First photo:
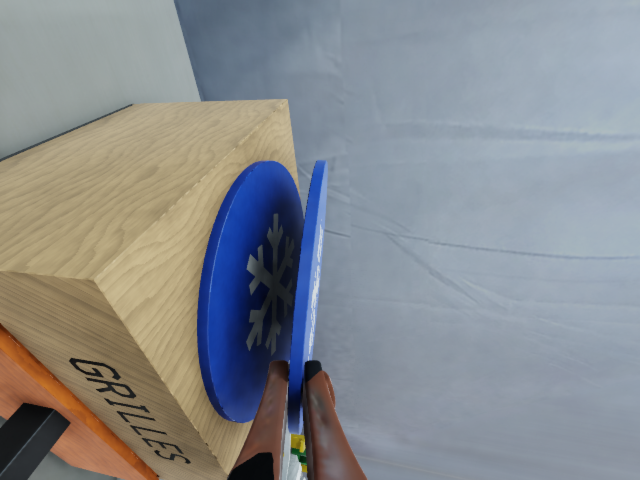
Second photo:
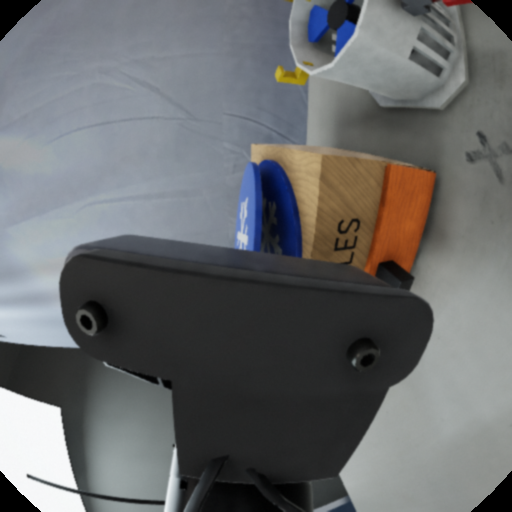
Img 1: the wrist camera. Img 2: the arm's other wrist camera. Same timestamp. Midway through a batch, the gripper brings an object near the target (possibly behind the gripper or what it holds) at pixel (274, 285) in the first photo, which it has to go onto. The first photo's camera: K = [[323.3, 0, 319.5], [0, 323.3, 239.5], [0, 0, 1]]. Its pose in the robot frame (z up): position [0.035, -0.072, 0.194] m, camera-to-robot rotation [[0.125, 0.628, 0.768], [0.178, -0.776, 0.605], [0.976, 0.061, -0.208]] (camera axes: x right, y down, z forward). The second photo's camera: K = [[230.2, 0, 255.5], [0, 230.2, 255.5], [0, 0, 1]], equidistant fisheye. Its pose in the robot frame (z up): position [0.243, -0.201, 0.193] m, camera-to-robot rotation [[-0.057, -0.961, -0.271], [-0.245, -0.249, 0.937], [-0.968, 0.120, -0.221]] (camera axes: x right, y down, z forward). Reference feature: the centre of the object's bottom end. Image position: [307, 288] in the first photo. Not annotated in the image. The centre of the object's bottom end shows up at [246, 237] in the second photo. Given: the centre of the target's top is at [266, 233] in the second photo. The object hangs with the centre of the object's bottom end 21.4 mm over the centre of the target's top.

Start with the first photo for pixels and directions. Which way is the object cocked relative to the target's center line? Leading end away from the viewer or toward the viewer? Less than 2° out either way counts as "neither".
toward
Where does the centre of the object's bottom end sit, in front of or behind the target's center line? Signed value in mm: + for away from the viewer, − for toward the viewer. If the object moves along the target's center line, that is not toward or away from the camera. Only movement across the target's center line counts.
-1.9
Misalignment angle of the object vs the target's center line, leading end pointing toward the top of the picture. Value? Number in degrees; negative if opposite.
0
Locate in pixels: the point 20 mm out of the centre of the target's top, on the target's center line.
[306, 288]
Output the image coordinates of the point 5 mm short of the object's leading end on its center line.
[316, 289]
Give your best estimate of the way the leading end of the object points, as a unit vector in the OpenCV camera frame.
[-1.00, -0.09, 0.04]
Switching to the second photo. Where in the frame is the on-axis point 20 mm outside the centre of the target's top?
[247, 235]
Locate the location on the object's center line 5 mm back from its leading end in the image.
[241, 237]
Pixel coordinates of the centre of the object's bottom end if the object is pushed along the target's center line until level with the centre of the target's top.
[267, 235]
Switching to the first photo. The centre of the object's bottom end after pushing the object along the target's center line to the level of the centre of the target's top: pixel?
[273, 285]
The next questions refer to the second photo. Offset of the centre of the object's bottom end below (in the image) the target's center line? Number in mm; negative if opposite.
1.8
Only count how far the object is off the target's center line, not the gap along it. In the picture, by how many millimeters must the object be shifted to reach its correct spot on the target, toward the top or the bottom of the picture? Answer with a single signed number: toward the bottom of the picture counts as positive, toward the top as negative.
-1.8 mm
